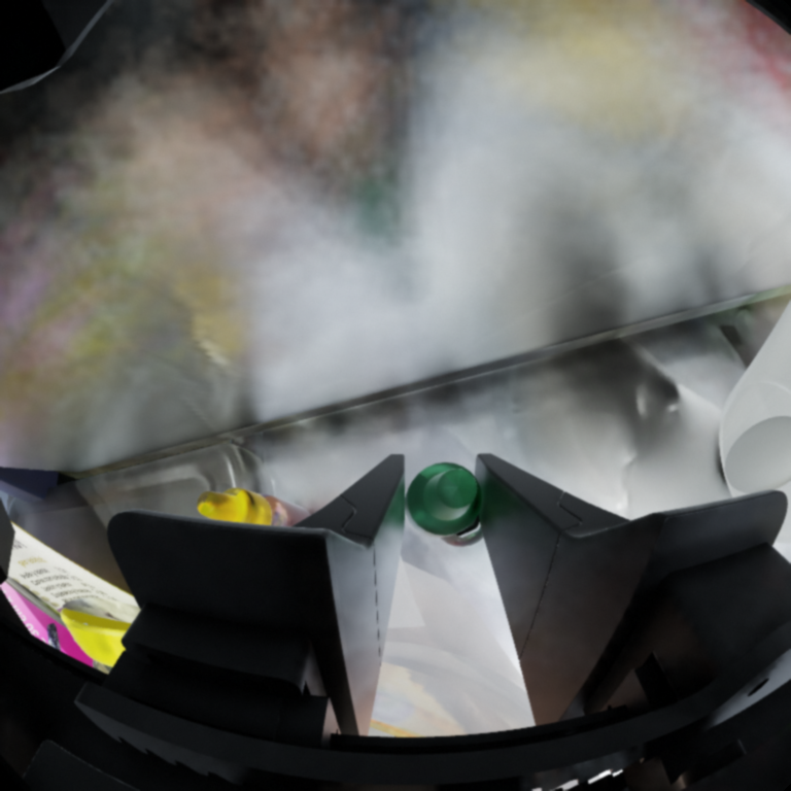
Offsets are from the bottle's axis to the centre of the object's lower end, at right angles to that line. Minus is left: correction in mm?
5 mm

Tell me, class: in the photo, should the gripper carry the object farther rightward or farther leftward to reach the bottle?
It should carry it farther rightward.

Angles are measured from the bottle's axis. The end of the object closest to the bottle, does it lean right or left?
It leans left.

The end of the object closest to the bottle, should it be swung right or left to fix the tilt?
It should be swung right.

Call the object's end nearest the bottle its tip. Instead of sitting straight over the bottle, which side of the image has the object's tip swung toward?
Left

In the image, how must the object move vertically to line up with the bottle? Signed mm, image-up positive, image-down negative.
-1 mm
